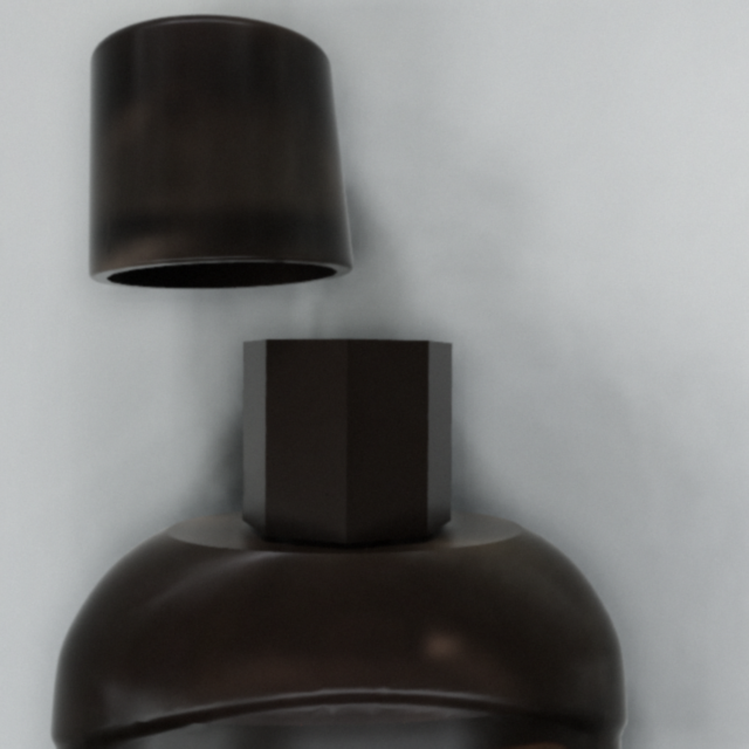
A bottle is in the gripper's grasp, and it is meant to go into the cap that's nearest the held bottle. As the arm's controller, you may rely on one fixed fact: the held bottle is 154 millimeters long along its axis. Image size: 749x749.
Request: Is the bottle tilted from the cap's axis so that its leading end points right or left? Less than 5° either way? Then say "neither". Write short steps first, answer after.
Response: Leading end at (348, 341)
50 mm back along its center line: (344, 737)
If it were straight, that would be at (367, 734)
The difference has a component of 22.6 px left
At about 7.88 px/mm, that's 22.6 / 7.88 = 2.9 mm
Its tail end leans asin(2.9 / 50) = 3° that way, so its leading end points right
So: neither

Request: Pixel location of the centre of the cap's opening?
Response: (225, 276)

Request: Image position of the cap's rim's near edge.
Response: (214, 262)

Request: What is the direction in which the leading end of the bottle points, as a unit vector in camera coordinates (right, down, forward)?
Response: [0.01, -1.00, -0.01]

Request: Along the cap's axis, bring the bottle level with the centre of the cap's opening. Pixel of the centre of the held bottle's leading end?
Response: (344, 272)
